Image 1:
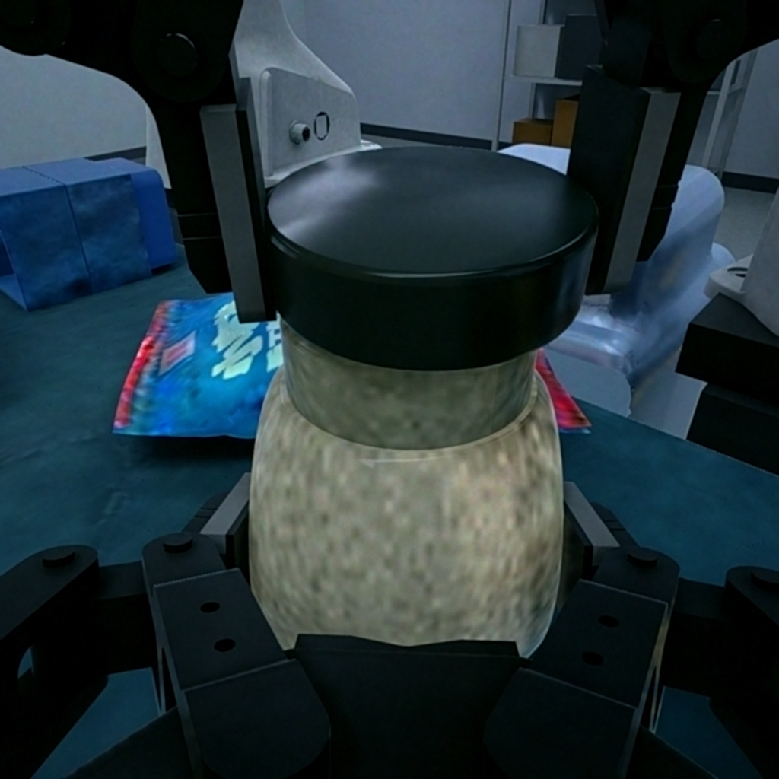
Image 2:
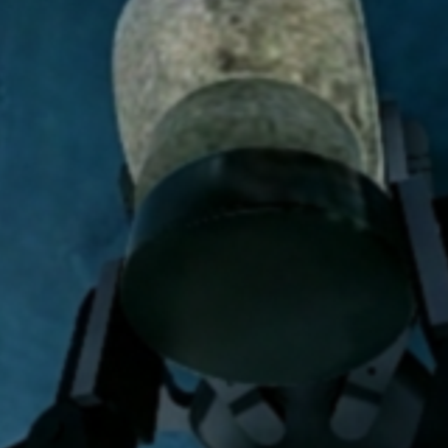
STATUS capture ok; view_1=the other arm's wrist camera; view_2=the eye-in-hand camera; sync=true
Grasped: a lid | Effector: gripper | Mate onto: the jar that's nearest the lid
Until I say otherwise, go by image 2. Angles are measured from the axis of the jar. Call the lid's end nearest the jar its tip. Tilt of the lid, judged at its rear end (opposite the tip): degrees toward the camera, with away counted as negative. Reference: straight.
-6°
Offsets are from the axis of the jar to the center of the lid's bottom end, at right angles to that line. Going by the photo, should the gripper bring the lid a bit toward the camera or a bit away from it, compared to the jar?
A bit toward the camera, 2.9 mm.
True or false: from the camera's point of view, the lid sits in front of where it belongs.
False
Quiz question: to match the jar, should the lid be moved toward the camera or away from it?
Toward it
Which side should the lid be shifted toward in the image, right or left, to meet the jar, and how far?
Left, 3.8 mm
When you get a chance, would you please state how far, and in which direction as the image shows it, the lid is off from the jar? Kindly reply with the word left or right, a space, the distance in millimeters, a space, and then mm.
right 3.8 mm
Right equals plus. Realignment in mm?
-3.8 mm
